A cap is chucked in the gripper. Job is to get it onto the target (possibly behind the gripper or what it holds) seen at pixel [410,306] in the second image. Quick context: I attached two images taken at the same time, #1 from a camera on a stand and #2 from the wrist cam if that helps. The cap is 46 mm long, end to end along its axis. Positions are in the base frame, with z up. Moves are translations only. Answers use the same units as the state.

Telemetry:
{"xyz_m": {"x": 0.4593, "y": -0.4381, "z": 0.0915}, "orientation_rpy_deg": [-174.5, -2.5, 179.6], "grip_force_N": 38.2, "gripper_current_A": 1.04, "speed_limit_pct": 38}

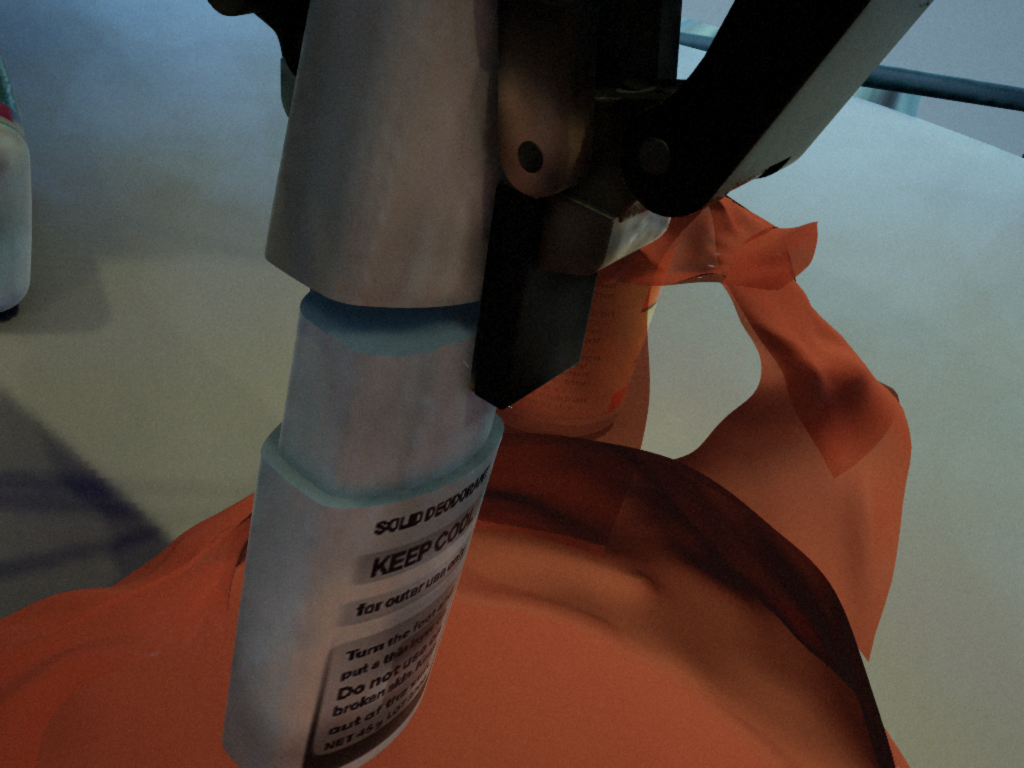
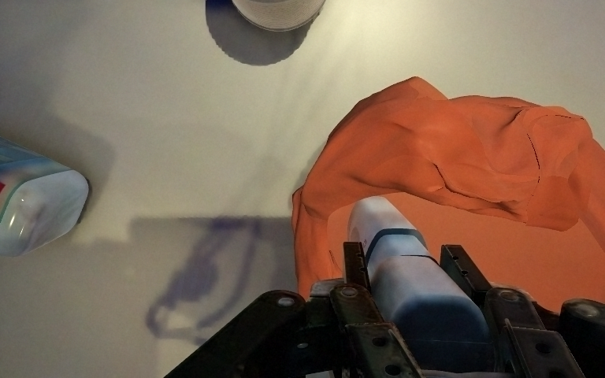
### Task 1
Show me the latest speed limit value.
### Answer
38%
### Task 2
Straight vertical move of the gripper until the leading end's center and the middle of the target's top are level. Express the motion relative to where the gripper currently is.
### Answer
{"x": 0.0000, "y": 0.0000, "z": -0.0056}
